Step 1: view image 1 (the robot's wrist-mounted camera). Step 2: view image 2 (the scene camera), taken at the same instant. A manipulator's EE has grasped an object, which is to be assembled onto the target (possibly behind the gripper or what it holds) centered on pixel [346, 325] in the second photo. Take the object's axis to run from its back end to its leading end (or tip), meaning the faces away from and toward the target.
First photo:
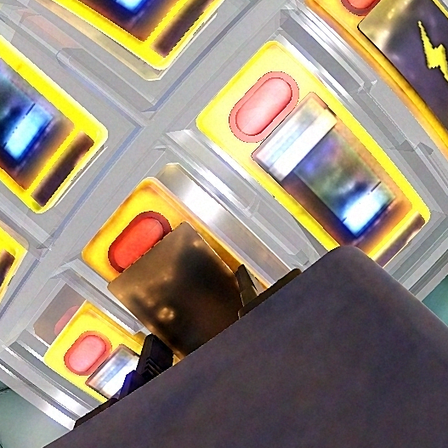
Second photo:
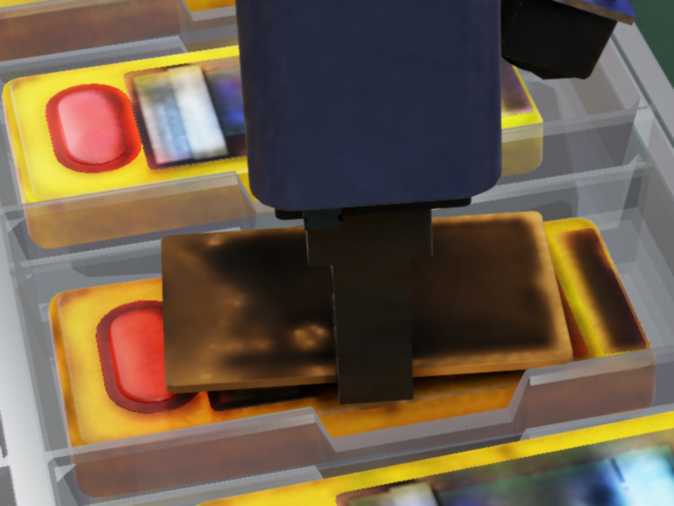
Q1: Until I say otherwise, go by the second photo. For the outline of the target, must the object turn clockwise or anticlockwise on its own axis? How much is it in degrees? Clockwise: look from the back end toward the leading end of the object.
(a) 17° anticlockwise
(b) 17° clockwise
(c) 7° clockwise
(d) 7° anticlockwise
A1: d
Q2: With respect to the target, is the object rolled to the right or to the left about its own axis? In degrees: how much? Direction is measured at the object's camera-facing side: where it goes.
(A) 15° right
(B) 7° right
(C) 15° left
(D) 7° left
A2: D
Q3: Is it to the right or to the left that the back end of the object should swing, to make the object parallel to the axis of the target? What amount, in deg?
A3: 0°
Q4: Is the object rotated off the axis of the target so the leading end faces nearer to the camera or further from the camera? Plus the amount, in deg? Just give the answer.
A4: nearer, 1°
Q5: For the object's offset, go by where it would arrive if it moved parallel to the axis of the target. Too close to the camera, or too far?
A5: Too close.
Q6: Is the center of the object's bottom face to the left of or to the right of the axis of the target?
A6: right
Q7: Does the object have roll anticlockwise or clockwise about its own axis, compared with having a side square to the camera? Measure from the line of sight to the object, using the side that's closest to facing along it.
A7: anticlockwise
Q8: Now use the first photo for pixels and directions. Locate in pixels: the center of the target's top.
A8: [201, 298]
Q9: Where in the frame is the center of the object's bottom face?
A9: [200, 313]
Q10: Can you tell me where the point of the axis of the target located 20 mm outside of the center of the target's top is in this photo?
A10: [201, 316]
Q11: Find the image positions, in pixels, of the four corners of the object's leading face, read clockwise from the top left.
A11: [106, 285], [186, 218], [289, 337], [212, 387]
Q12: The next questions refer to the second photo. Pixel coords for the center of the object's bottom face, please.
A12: [360, 302]
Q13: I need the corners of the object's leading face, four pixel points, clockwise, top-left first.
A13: [161, 243], [540, 217], [574, 366], [165, 394]
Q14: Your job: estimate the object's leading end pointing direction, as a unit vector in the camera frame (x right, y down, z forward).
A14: [0.03, 0.81, 0.59]
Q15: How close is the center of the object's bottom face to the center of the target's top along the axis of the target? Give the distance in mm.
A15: 8.6 mm
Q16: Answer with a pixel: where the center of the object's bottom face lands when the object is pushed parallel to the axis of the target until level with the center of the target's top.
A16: [361, 332]
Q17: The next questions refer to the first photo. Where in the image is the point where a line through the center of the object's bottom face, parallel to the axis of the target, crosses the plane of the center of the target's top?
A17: [201, 305]
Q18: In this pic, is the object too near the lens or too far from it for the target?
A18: Too far
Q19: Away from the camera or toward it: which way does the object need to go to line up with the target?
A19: toward
